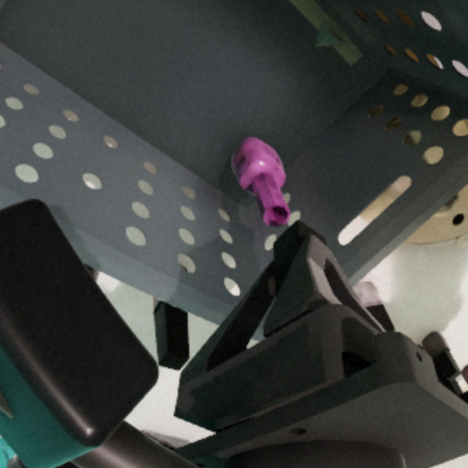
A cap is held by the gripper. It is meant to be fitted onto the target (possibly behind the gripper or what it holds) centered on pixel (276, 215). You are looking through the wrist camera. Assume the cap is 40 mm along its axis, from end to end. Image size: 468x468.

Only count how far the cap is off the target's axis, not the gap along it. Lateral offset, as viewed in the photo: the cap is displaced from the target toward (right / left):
Right

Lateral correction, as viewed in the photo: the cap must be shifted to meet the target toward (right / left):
Left

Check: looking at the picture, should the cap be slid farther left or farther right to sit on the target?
Farther left

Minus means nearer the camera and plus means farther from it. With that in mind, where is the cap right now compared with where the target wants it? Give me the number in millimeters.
+6 mm

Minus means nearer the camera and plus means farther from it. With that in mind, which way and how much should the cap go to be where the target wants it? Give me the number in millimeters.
-6 mm

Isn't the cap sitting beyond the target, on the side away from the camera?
Yes

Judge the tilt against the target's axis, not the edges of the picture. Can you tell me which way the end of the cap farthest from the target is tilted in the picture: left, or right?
Left

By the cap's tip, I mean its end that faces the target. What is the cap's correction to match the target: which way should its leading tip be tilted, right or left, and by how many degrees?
Left, 13 degrees
